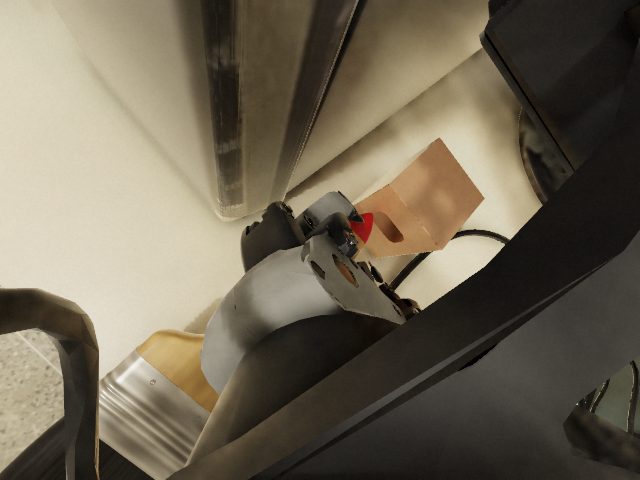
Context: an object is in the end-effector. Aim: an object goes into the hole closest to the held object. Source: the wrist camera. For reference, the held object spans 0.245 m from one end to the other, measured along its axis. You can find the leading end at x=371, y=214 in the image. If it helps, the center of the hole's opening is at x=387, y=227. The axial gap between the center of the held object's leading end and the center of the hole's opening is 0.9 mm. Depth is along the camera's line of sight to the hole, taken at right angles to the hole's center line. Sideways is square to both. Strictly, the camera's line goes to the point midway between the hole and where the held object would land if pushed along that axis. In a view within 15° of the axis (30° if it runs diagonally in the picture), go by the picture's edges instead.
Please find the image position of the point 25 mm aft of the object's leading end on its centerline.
x=352, y=236
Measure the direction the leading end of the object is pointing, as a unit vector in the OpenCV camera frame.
[0.64, -0.69, 0.33]
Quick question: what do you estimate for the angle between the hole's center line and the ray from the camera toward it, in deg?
58 degrees
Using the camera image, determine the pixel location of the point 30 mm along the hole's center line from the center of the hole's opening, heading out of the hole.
x=361, y=253
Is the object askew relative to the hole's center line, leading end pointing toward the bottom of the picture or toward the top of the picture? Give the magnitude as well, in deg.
Up, 5 degrees
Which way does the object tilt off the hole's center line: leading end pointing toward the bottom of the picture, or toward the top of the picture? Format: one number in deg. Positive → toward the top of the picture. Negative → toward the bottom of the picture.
+5
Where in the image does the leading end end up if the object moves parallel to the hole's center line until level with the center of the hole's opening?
x=372, y=213
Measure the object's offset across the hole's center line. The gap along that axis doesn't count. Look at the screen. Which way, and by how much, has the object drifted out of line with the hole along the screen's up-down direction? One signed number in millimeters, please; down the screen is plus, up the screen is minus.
-15.9 mm
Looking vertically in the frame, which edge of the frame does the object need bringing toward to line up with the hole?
The bottom edge
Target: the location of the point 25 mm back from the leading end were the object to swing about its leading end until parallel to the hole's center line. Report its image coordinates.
x=350, y=234
